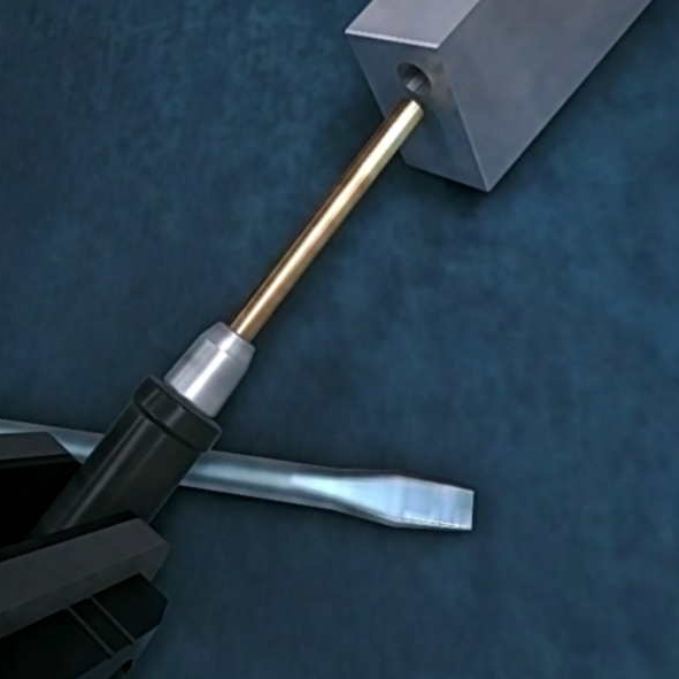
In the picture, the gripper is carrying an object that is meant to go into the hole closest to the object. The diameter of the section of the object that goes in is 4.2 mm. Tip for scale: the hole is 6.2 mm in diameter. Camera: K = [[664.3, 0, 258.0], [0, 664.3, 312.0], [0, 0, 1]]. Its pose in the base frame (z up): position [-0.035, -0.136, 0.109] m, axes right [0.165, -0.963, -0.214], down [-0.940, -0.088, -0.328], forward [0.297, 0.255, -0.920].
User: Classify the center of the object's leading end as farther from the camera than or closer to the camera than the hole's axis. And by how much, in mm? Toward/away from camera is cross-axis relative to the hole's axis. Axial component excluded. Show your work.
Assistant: Leading end at (415,103), hole at (414,79)
Gap along the axis ≈ 1.3 mm
Pushed straight in, it lands at (421,96)
Its miss has a component of 8.4 px farther from the camera
Scale that way ≈ 3.49 px/mm
Offset = 8.4 / 3.49 = 2.4 mm
Answer: 2.4 mm farther
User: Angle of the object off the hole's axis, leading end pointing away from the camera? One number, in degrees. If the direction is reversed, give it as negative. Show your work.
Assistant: If it were straight, the object would be seen about 62° from end-on
It's seen about 63° from end-on
Its tail end leans 63 - 62 = 1° farther from the camera, so its leading end points closer to the camera
Answer: -1
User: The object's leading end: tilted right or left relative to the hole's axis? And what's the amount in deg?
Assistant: 4 deg left
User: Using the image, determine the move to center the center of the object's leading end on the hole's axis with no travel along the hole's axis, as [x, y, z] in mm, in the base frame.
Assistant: [0.7, 1.1, 3.2]
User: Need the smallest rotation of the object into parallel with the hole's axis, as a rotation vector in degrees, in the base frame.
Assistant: [1, 2, -3]
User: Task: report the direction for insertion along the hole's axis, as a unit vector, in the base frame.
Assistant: [0.84, -0.54, 0.00]
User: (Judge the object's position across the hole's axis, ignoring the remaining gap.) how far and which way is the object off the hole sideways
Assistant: 2.5 mm right
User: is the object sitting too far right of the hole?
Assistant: yes
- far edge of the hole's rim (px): (407,87)
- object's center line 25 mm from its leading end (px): (316,231)
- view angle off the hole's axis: 61 deg
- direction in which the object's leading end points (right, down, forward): [0.61, -0.79, 0.09]
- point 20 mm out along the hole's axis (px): (327,177)
